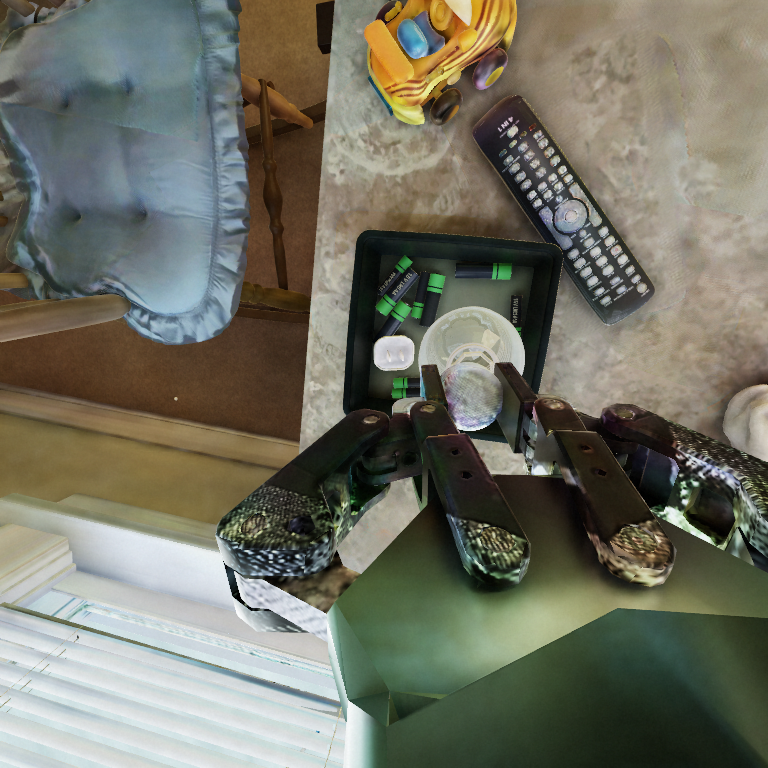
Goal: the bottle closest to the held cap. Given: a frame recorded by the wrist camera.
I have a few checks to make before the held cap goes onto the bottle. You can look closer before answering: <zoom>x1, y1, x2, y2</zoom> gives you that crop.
<zoom>390, 310, 520, 440</zoom>
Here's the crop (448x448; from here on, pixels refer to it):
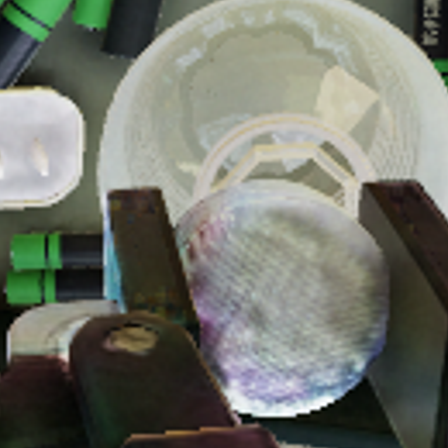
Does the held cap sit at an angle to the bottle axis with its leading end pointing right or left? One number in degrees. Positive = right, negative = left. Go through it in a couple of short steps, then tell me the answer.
Leading end at [262, 287]
10 mm back along its center line: [279, 309]
If it were straight, that would be at [264, 306]
The difference has a component of 15.1 px right
At about 8.99 px/mm, that's 15.1 / 8.99 = 1.7 mm
Its rear end leans asin(1.7 / 10) = 10° that way, so its leading end points left
Final answer: -10
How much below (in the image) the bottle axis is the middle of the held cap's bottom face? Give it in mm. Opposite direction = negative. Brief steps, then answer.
Leading end at [262, 287], bottle at [288, 219]
Gap along the axis ≈ 32.9 mm
Pushed straight on, it lands at [257, 238]
Its miss has a component of 20.6 px down in the image
Scale that way ≈ 6.82 px/mm
Offset = 20.6 / 6.82 = 3.0 mm
Final answer: 3.0
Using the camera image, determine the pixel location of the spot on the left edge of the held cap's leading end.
[151, 288]
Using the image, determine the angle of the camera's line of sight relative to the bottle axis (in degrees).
10
